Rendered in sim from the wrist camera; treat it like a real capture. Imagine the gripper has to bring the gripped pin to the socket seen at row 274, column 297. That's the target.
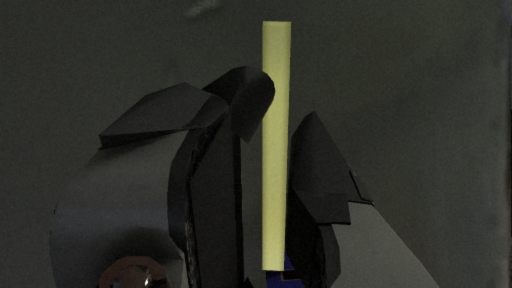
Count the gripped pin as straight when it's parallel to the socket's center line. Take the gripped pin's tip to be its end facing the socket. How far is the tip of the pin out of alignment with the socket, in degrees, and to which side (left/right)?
3 degrees, left
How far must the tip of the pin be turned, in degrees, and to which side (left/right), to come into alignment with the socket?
3 degrees, right
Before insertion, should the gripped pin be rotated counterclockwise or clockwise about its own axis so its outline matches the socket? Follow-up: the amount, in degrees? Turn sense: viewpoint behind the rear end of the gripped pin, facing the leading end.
5° counterclockwise
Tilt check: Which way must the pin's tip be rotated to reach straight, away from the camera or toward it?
The tip must be rotated 13° toward the camera.
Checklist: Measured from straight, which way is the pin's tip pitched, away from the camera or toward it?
The tip is pitched 13° away from the camera.
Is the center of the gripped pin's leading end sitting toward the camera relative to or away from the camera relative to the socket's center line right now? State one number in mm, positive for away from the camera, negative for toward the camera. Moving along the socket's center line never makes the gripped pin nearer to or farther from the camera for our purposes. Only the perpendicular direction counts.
+1.7
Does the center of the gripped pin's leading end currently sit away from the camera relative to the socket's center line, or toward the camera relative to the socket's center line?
Away
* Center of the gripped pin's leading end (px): (273, 267)
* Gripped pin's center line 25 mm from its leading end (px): (274, 191)
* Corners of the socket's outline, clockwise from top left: (282, 270), (312, 268), (313, 278), (283, 280)
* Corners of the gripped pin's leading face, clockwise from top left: (262, 264), (283, 265), (283, 270), (262, 269)
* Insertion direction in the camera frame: [0.05, 0.93, 0.37]
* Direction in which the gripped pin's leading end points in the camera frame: [0.01, 0.82, 0.57]
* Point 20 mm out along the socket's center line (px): (295, 204)
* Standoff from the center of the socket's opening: 1.1 mm
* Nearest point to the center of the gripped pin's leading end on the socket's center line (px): (297, 270)
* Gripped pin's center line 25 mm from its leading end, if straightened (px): (268, 178)
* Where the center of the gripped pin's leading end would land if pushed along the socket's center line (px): (273, 271)
